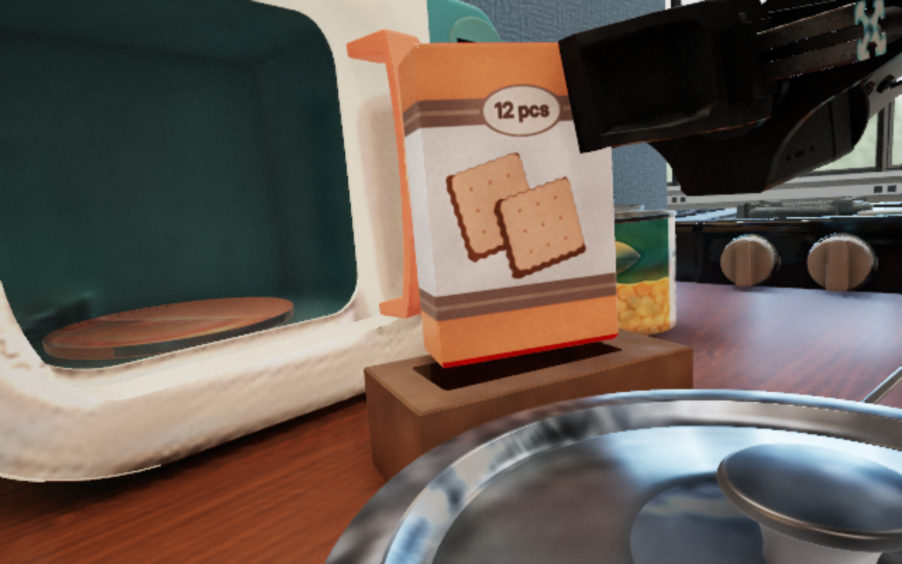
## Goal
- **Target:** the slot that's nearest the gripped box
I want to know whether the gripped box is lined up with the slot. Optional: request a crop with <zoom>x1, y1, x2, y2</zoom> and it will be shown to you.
<zoom>210, 0, 740, 530</zoom>
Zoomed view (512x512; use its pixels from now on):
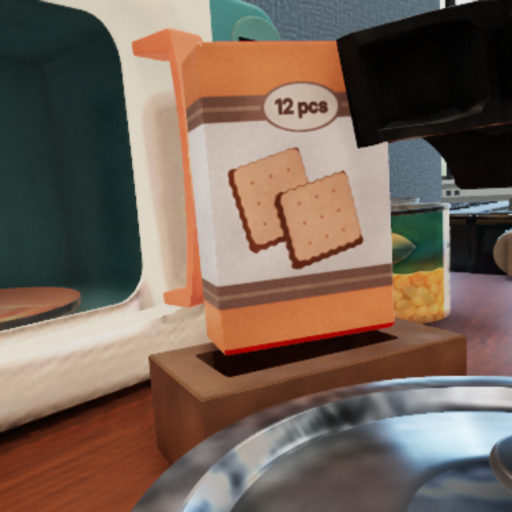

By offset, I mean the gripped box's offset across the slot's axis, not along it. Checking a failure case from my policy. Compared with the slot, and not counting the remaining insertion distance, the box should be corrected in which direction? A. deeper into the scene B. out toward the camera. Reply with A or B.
B

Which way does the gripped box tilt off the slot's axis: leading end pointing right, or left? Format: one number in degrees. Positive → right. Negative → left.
1

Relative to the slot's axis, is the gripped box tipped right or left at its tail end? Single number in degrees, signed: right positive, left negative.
-1

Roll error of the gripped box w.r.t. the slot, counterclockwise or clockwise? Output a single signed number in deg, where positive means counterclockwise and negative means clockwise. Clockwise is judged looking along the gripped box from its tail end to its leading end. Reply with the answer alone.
-9

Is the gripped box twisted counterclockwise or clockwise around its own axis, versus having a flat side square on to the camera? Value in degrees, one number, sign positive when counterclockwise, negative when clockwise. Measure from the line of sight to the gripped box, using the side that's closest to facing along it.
23

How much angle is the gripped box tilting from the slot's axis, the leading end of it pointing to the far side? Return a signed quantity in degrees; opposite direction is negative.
1

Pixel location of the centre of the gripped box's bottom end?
(300, 334)

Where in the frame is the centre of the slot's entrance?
(298, 346)

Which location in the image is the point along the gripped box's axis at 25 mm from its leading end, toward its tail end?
(294, 241)

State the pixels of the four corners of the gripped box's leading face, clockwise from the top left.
(206, 340), (362, 314), (396, 327), (224, 358)

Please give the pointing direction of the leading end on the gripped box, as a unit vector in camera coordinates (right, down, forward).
[0.08, 0.98, 0.16]

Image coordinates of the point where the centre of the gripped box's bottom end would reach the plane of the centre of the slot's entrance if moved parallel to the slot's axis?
(300, 344)
